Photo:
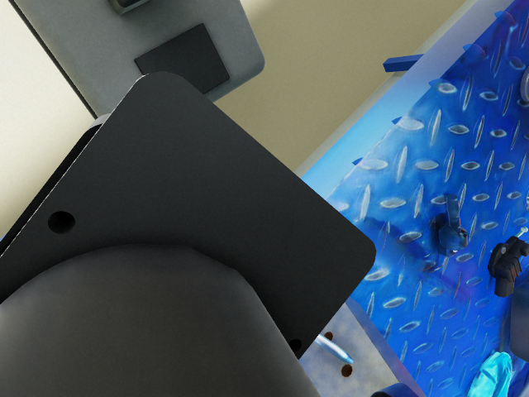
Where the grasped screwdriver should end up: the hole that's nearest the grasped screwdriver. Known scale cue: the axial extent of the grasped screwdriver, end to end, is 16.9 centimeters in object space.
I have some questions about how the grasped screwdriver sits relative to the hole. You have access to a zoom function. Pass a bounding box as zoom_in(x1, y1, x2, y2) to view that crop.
zoom_in(280, 297, 380, 397)
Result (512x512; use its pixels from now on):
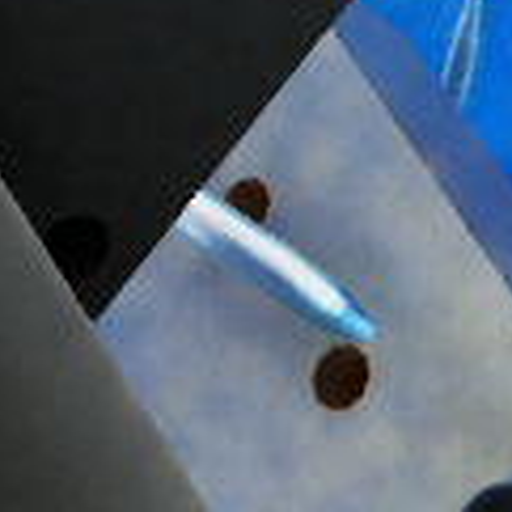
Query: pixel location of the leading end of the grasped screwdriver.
(367, 332)
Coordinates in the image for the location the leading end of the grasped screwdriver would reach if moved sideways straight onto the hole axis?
(317, 365)
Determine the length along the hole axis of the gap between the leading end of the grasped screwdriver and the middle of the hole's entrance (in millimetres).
4.9 mm
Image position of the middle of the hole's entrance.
(341, 377)
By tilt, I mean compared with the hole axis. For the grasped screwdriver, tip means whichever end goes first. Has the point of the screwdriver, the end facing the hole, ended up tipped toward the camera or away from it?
Toward the camera
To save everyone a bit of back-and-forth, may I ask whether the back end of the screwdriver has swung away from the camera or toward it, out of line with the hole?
Away
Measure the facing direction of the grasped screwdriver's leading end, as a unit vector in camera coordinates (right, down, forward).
[0.76, 0.59, 0.27]
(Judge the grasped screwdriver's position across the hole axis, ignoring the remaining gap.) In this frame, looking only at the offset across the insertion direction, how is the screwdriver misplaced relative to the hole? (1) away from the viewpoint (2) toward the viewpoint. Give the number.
2
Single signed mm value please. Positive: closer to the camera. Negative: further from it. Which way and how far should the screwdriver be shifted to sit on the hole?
-4.1
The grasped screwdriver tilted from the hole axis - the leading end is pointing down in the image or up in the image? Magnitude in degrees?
Down, 3°
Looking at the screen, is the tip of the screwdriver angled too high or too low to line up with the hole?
Too low
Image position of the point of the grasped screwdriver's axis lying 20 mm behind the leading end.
(238, 245)
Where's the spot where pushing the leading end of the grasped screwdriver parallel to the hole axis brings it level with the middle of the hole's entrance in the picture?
(390, 345)
